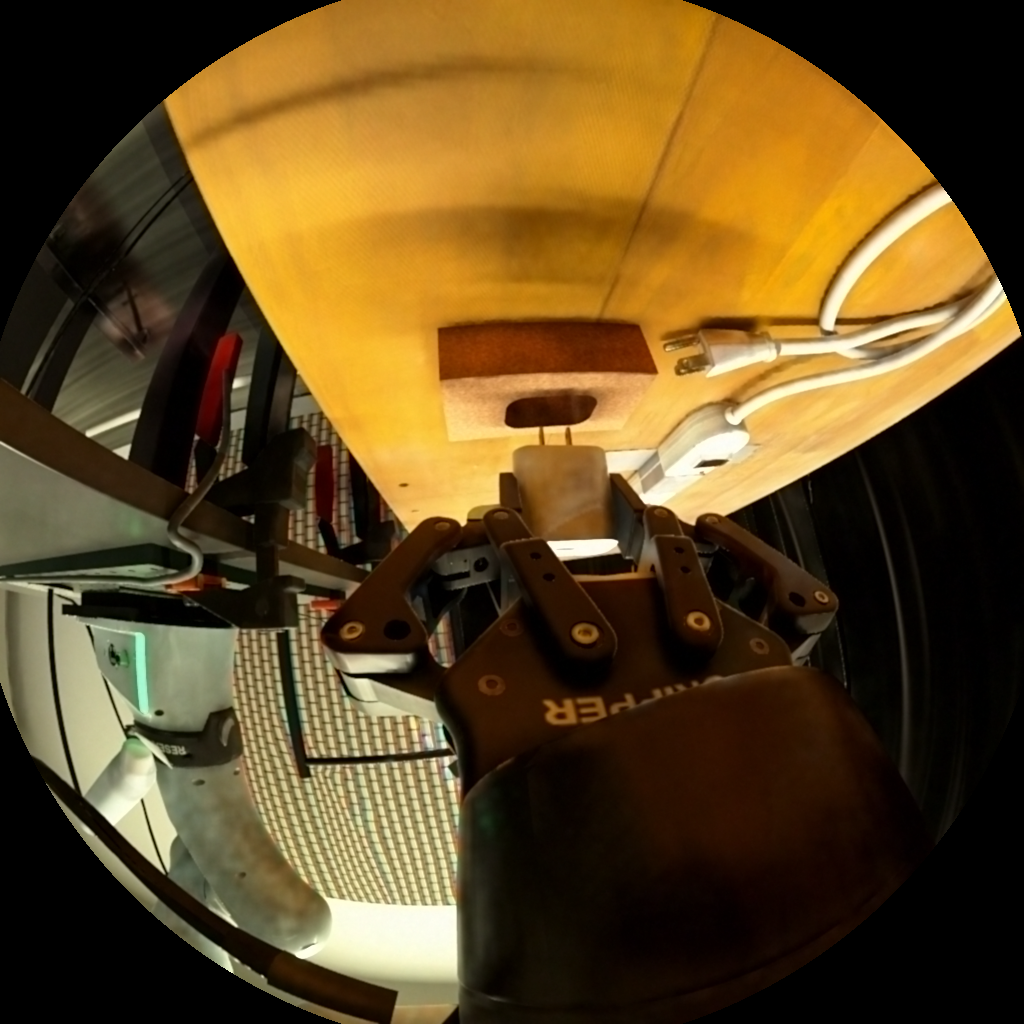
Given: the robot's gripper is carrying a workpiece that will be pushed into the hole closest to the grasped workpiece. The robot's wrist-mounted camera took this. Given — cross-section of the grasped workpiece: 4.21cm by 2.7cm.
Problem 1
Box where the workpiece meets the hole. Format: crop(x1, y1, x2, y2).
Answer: crop(400, 360, 630, 590)
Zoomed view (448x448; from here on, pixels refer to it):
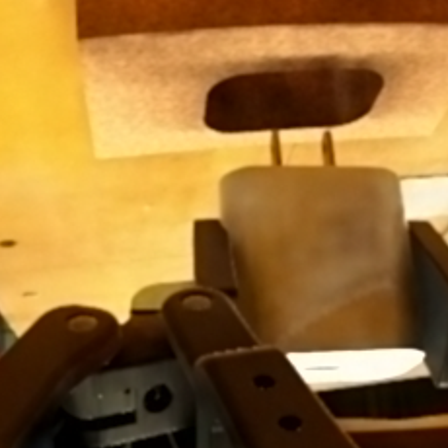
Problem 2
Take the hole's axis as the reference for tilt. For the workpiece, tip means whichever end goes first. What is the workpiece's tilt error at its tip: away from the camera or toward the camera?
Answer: The tip is off by 4° away from the camera.
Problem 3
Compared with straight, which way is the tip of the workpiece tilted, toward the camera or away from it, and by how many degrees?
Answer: Away from the camera, 4°
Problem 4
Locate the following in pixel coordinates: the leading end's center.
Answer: [300, 133]
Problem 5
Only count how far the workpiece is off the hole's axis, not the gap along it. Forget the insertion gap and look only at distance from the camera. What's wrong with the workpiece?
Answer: Too far from the camera.
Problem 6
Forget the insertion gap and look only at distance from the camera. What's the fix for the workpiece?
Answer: Move it toward the camera.
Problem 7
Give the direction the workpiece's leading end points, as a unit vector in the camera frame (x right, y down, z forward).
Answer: [-0.04, -0.95, 0.31]
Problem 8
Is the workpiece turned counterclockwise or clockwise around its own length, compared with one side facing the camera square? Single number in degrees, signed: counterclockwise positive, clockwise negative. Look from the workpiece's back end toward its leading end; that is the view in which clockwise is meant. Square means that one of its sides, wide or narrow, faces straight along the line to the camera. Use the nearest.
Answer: -13
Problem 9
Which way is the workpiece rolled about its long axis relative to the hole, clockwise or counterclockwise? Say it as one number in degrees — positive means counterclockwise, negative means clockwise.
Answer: 0
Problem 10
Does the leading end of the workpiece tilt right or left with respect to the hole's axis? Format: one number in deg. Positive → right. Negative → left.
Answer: 4
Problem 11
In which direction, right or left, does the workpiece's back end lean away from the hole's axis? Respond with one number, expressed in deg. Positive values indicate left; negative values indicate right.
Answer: 4
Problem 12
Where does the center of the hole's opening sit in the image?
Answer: [293, 102]
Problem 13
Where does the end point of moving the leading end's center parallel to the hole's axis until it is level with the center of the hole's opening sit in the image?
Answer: [294, 105]
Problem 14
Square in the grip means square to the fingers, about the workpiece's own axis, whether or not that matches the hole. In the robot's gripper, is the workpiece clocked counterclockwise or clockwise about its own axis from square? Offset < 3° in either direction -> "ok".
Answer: ok
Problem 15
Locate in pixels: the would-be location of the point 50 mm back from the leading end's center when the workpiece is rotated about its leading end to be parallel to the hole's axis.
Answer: [337, 335]
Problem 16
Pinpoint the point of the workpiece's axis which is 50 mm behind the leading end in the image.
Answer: [319, 334]
